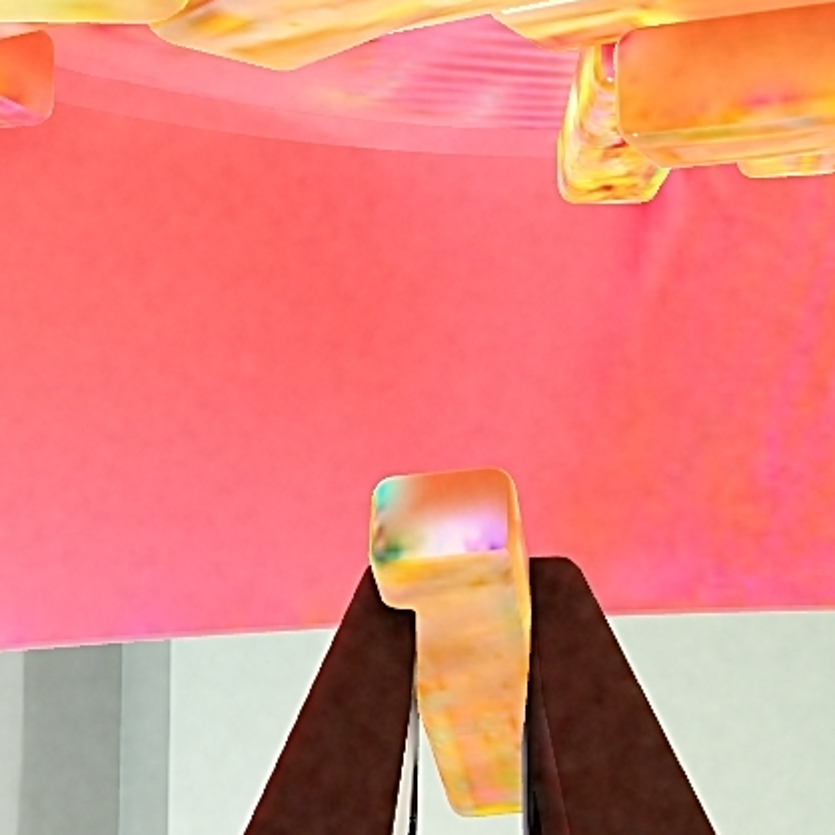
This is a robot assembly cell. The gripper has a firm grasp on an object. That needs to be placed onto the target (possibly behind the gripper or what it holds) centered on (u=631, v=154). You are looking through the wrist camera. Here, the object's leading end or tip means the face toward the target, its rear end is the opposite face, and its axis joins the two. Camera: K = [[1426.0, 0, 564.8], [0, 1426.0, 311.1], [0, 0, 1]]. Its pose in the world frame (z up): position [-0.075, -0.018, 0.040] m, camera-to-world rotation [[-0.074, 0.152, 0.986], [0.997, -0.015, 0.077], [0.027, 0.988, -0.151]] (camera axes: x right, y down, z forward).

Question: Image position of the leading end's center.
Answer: [477, 616]
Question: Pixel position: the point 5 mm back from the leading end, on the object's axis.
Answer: [478, 678]
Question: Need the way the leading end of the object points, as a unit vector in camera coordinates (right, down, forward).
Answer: [-0.06, -0.72, 0.69]
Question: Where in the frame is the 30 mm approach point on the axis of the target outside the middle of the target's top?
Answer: [644, 535]
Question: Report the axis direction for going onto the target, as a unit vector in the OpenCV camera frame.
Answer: [-0.03, -0.99, 0.15]
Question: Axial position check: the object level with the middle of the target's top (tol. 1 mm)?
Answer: no
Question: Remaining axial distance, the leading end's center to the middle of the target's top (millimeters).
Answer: 35.5 mm
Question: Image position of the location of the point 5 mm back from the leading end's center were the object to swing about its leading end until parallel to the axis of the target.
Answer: [478, 687]
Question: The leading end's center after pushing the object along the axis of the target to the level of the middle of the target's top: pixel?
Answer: [469, 143]
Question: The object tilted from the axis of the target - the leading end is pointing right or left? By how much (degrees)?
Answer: left, 2°
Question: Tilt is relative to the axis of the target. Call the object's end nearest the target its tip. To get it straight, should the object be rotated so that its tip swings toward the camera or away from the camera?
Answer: Toward the camera
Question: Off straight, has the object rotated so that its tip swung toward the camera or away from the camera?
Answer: Away from the camera
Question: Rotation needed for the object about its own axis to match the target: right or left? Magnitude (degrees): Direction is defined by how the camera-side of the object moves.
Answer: right, 8°
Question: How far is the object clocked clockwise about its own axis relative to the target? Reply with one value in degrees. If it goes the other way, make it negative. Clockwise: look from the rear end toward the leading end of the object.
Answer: -8
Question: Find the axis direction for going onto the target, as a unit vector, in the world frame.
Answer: [0.00, 0.00, -1.00]
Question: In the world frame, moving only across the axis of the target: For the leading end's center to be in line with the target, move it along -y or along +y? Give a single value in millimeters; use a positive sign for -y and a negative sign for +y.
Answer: -12.9
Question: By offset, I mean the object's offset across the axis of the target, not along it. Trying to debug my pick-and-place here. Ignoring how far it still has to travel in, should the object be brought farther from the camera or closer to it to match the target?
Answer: Farther
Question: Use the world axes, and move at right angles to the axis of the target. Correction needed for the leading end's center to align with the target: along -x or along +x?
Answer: +x
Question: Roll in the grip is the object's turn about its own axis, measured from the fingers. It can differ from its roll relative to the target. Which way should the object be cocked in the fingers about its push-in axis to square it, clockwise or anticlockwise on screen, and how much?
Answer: clockwise, 9°
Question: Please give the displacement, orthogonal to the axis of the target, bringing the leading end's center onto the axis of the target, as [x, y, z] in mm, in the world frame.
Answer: [3.7, 12.9, 0.0]
